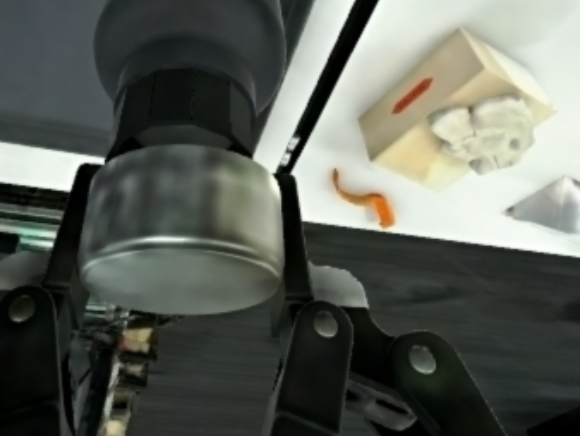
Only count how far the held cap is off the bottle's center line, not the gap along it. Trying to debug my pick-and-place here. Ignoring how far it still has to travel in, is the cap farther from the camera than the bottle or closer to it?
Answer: Closer
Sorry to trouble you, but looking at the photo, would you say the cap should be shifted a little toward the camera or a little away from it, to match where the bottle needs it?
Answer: away
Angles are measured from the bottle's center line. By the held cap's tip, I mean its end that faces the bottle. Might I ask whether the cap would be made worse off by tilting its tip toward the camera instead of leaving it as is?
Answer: Yes
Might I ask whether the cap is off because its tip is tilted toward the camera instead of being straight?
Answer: Yes
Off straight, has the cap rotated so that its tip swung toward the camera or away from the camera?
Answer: Toward the camera
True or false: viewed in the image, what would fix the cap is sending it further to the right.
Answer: False
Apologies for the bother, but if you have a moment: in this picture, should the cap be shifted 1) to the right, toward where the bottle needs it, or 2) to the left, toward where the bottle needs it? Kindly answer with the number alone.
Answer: 2
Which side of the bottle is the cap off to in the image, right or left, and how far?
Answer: Right, 2 mm
